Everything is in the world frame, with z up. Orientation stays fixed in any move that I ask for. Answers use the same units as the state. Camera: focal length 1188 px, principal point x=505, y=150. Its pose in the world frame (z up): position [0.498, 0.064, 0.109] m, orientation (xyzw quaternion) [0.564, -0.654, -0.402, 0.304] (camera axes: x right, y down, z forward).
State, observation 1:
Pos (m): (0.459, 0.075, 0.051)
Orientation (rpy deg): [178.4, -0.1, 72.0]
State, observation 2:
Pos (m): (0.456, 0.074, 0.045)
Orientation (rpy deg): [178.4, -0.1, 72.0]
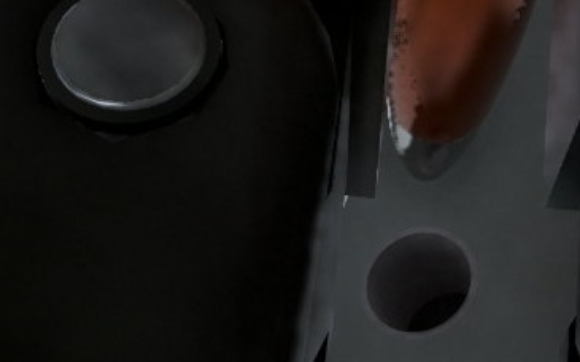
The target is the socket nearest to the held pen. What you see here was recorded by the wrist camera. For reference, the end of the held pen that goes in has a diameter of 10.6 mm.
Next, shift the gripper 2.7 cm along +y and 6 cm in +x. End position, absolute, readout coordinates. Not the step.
(0.516, 0.101, 0.045)
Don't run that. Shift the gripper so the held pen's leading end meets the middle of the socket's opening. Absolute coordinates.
(0.447, 0.076, 0.055)
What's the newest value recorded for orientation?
[178.4, -0.1, 72.0]
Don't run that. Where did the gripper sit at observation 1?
(0.459, 0.075, 0.051)
